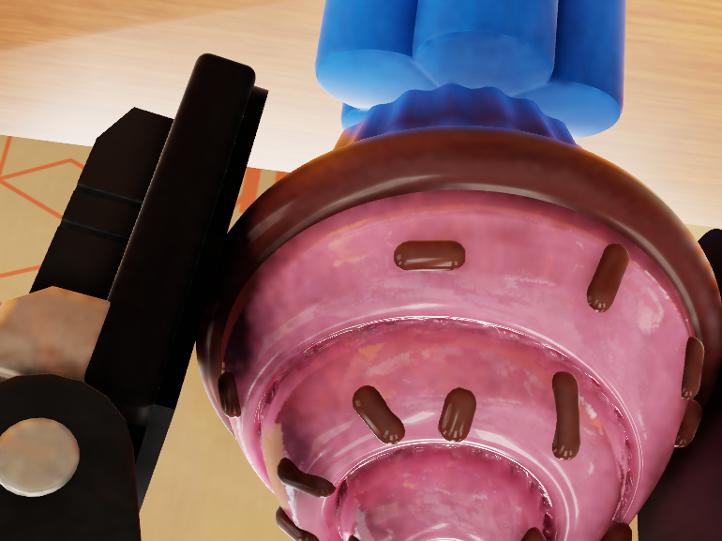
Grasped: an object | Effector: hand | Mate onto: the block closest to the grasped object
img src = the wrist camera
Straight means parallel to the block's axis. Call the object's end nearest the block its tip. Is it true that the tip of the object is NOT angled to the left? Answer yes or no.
no
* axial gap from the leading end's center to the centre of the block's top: 12 mm
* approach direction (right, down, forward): [0.10, -0.92, 0.38]
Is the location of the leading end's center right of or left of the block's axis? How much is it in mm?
0 mm
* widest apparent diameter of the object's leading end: 276 px
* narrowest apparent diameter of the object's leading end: 222 px
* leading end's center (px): (456, 199)
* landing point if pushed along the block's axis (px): (465, 111)
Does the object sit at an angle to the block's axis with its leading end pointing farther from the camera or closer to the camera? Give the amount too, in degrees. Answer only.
32.3 deg farther
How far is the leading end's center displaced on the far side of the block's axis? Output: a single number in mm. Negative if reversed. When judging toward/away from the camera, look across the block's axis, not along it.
0
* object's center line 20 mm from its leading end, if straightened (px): (440, 363)
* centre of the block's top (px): (462, 111)
